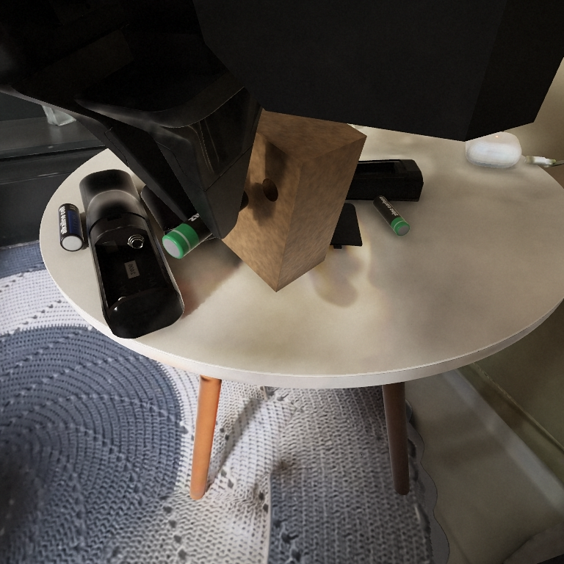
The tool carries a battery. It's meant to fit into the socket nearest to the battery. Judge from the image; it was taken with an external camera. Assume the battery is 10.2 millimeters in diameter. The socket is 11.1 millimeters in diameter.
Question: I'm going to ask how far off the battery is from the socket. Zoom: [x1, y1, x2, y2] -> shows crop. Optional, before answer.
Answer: [130, 130, 290, 290]
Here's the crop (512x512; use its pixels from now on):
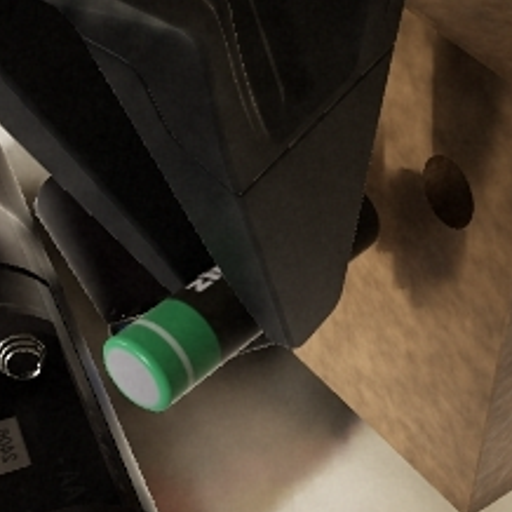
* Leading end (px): (357, 209)
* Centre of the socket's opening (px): (447, 192)
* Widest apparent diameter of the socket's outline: 78 px
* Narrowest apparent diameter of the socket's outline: 44 px
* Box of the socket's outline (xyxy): [422, 155, 473, 229]
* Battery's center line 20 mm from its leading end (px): (266, 278)
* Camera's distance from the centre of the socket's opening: 16.4 cm
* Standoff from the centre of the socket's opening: 13 mm

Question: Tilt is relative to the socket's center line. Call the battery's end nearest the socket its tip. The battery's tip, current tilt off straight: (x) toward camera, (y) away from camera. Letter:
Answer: y

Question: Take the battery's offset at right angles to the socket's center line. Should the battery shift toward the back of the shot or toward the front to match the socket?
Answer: Toward the front

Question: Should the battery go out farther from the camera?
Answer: No

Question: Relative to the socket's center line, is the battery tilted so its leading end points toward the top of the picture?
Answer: Yes

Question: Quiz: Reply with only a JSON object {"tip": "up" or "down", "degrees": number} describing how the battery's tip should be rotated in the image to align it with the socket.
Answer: {"tip": "down", "degrees": 10}
